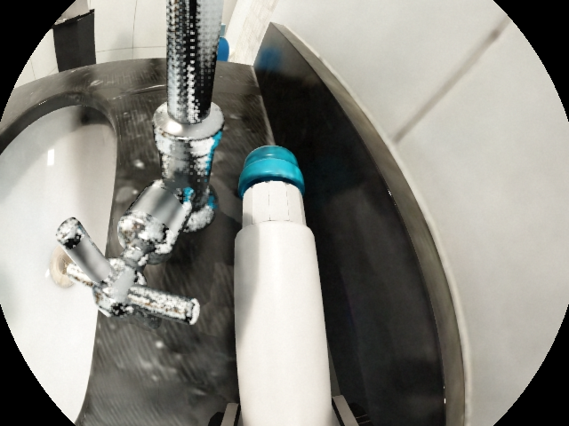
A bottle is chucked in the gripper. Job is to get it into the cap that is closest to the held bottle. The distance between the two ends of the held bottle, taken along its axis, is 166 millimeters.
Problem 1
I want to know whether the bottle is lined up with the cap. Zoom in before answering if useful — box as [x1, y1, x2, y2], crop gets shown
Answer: [80, 70, 410, 400]
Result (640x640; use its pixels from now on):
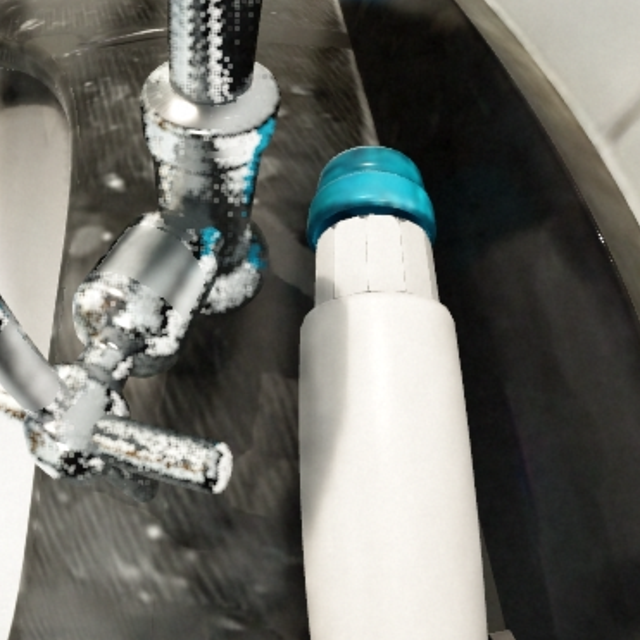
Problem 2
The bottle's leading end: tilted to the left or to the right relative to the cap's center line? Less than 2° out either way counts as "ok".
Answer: ok
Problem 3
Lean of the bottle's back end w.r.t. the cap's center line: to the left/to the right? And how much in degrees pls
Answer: 1° right
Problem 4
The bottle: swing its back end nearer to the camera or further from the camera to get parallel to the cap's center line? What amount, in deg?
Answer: 0°
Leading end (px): [373, 249]
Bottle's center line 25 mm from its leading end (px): [377, 329]
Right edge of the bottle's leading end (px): [430, 247]
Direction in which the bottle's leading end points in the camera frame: [-0.07, -0.87, 0.49]
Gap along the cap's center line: 3.9 mm
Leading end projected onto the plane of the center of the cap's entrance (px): [373, 238]
